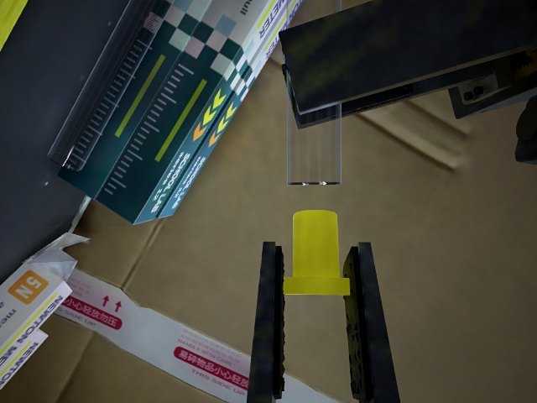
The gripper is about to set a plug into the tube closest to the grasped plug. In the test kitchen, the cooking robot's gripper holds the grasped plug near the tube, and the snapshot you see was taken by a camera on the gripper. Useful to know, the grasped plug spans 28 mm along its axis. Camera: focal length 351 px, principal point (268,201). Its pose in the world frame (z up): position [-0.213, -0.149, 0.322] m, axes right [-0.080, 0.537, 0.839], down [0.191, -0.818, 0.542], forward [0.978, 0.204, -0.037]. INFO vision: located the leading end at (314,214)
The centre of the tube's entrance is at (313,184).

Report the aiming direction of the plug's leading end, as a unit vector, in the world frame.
[0.07, 0.85, -0.52]
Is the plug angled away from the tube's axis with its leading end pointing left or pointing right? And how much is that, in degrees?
Left, 1°
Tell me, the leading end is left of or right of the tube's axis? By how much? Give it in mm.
Right, 0.3 mm
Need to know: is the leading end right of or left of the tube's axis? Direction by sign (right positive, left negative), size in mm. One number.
0.3
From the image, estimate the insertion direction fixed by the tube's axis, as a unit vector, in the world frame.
[-0.23, 0.81, -0.55]
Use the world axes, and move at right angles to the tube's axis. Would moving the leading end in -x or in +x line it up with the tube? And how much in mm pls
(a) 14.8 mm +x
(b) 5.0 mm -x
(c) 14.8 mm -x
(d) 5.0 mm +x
b
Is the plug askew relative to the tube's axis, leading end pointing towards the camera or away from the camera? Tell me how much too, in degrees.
Away, 17°
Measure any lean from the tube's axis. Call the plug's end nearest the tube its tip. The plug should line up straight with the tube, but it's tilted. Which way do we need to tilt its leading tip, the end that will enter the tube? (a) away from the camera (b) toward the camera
b
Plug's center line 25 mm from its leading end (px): (316,284)
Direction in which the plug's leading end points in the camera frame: [0.01, -0.97, 0.26]
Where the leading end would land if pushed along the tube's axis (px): (314,184)
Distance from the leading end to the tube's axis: 5.3 mm
